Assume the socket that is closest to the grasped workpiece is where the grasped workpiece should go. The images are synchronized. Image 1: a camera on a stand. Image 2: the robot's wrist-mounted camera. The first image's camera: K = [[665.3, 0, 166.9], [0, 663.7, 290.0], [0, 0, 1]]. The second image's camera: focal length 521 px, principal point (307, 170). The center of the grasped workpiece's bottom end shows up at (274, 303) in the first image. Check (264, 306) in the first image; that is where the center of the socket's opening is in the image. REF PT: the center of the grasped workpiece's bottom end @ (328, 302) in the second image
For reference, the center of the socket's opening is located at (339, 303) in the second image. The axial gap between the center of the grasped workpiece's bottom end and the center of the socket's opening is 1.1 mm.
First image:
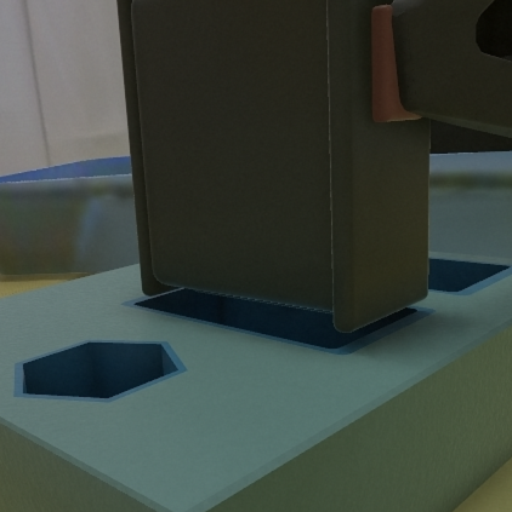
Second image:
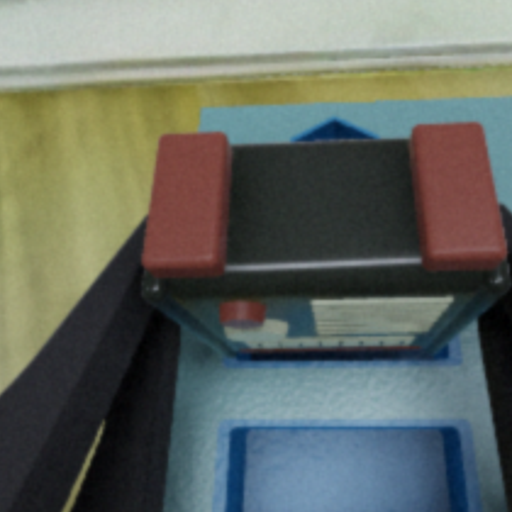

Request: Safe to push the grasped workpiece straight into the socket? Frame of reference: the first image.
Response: Not yet. Shift the grasped workpiece 1.9 mm left and 1.7 mm farther from the camera. Then push it straight in.
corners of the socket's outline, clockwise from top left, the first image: (130, 304), (218, 278), (420, 309), (334, 350)
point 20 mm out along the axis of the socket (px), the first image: (259, 203)
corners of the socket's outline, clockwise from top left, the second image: (241, 253), (437, 249), (450, 359), (234, 361)
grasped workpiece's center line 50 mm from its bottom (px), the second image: (323, 227)
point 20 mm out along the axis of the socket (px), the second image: (338, 280)
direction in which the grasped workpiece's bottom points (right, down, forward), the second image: [0.06, 0.46, 0.89]
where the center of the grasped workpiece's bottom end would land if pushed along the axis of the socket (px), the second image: (328, 303)
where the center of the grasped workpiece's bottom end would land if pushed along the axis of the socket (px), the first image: (274, 308)
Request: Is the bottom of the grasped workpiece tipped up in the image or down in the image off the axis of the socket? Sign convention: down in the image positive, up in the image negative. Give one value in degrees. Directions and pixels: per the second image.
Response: -0.7
